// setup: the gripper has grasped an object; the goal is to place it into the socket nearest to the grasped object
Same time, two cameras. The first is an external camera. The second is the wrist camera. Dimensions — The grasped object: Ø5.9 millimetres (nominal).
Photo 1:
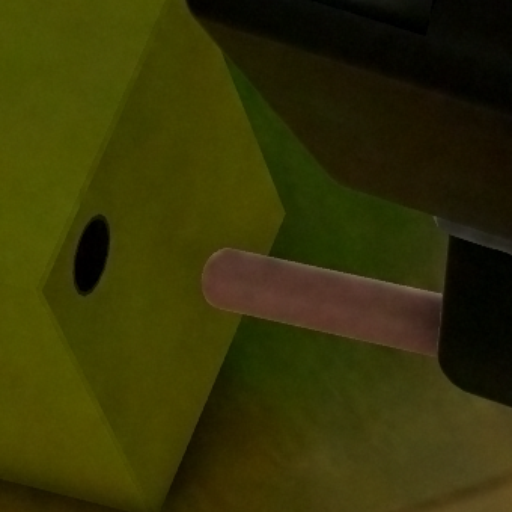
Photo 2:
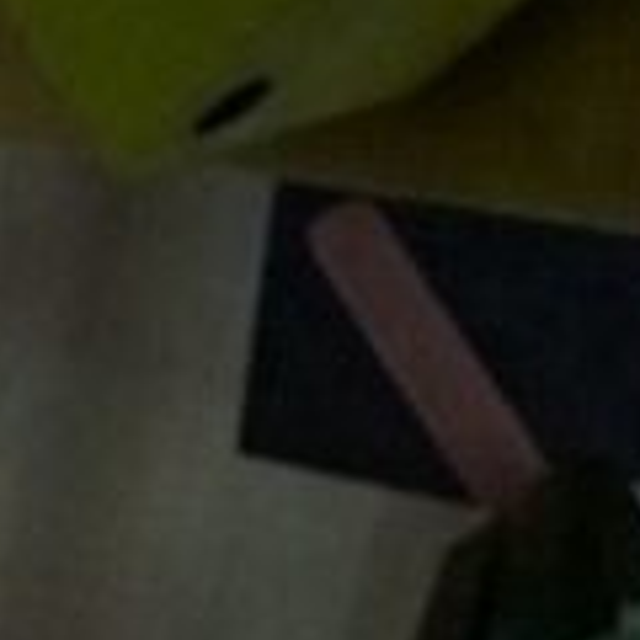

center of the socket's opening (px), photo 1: x=91, y=255
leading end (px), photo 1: x=207, y=274
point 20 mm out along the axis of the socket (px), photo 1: x=278, y=298
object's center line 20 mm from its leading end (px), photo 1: x=397, y=316
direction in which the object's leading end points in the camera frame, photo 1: [-0.91, -0.20, 0.37]
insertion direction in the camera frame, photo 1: [-0.91, -0.21, 0.35]
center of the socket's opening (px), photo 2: x=232, y=107
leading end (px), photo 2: x=332, y=212
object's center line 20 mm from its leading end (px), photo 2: x=473, y=425
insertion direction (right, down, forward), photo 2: [-0.56, -0.83, 0.05]
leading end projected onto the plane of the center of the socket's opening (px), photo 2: x=253, y=94
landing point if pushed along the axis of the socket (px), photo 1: x=100, y=249
